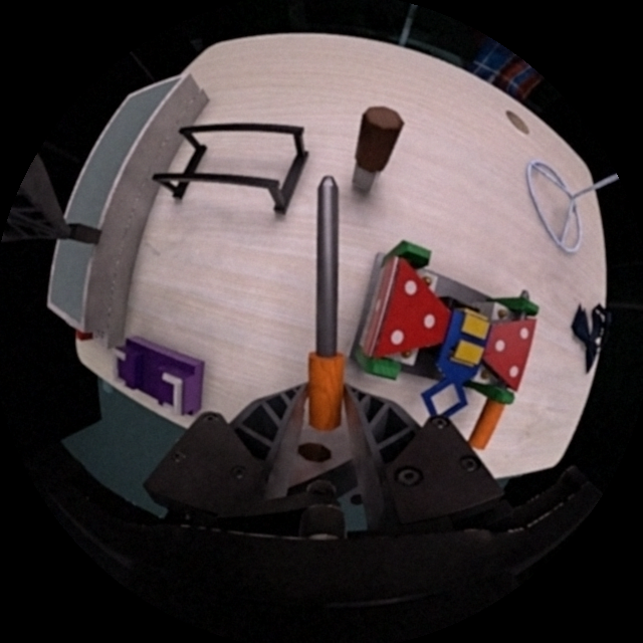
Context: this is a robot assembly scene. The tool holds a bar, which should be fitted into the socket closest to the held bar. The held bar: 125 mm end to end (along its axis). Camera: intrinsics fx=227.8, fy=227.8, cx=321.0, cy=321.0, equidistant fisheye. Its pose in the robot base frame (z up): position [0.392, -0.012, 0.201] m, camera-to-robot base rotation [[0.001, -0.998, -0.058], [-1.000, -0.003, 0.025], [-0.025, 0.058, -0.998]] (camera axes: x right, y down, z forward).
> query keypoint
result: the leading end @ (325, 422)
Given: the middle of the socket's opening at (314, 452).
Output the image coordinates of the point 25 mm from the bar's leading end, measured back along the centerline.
(325, 381)
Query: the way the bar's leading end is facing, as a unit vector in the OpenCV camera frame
[-0.01, 0.99, 0.16]
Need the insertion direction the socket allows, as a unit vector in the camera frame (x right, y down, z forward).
[-0.19, 0.98, 0.06]
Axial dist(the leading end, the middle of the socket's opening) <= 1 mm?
No
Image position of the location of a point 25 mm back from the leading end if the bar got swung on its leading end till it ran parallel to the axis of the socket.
(334, 380)
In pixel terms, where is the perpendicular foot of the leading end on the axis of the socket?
(321, 423)
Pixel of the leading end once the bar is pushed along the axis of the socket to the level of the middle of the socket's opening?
(318, 450)
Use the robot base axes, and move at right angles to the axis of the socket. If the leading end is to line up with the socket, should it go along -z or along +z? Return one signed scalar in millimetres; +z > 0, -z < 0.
2.6
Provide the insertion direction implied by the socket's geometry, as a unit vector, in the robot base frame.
[-0.98, 0.19, 0.00]
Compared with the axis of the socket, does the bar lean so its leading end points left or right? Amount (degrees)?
Right, 10°
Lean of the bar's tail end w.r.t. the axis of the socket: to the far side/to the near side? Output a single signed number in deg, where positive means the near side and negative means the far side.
7
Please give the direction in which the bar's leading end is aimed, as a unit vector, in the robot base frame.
[-0.99, 0.01, -0.11]
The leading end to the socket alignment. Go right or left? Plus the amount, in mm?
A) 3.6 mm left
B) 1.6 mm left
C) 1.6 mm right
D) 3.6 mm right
B
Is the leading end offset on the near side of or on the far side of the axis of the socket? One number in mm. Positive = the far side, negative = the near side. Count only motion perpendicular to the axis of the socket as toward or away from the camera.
2.7
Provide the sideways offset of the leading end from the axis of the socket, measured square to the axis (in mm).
3.1 mm
